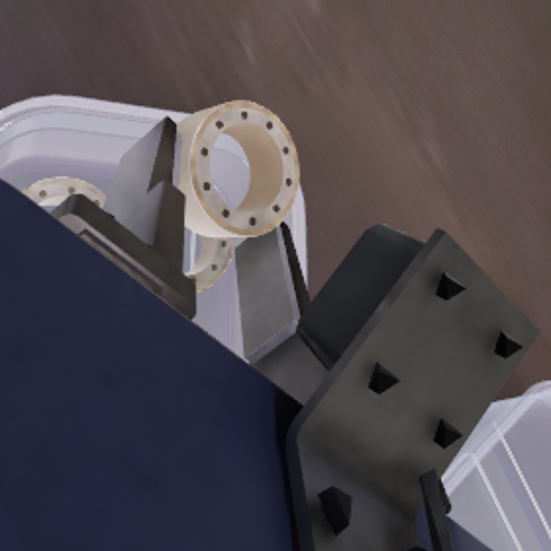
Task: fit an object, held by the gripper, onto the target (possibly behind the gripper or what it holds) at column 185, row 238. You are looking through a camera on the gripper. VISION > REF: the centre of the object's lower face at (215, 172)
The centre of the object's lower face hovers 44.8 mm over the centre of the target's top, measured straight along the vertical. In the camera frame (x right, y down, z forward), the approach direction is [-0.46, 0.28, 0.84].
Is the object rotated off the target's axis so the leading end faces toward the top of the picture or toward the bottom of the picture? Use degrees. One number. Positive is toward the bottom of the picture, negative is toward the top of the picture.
-9
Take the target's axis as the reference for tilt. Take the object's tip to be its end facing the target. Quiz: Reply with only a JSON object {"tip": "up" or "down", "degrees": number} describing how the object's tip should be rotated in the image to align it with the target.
{"tip": "down", "degrees": 9}
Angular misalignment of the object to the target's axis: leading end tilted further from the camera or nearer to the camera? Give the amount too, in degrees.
7 deg nearer
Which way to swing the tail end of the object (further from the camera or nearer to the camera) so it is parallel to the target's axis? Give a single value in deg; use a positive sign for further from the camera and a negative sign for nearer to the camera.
-7
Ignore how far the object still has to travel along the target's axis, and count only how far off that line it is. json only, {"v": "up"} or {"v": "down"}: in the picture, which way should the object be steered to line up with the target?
{"v": "down"}
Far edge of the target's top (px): (230, 218)
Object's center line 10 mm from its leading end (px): (233, 169)
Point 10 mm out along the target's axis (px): (195, 235)
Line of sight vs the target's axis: 21 deg
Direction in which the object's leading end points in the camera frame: [-0.61, 0.16, 0.78]
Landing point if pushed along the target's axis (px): (170, 196)
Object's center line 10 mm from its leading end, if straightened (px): (228, 166)
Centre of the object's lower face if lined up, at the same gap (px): (234, 222)
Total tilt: 12 deg
